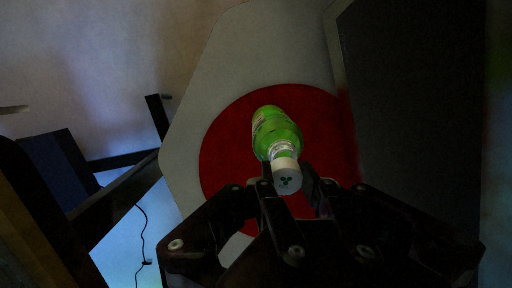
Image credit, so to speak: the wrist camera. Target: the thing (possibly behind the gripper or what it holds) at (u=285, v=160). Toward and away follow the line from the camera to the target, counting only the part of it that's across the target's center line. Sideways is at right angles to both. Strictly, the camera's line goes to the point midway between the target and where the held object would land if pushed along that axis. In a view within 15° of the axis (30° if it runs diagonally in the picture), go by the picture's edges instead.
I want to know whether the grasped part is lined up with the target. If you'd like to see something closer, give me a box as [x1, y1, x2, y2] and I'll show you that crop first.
[230, 130, 330, 230]
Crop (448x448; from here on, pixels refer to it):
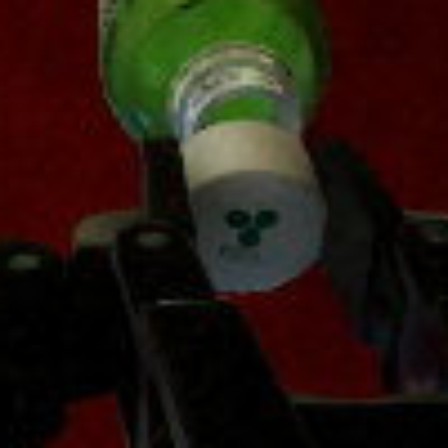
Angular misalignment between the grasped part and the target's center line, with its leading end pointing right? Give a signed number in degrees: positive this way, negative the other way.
4
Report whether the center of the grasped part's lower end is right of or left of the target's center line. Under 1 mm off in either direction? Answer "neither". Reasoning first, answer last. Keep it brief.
Leading end at (237, 179), target at (246, 137)
Gap along the axis ≈ 19.7 mm
Pushed straight on, it lands at (224, 141)
Its miss has a component of 22.5 px left
Scale that way ≈ 4.47 px/mm
Offset = 22.5 / 4.47 = 5.0 mm
=> Left
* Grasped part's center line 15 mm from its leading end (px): (248, 226)
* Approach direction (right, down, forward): [-0.02, -0.31, 0.95]
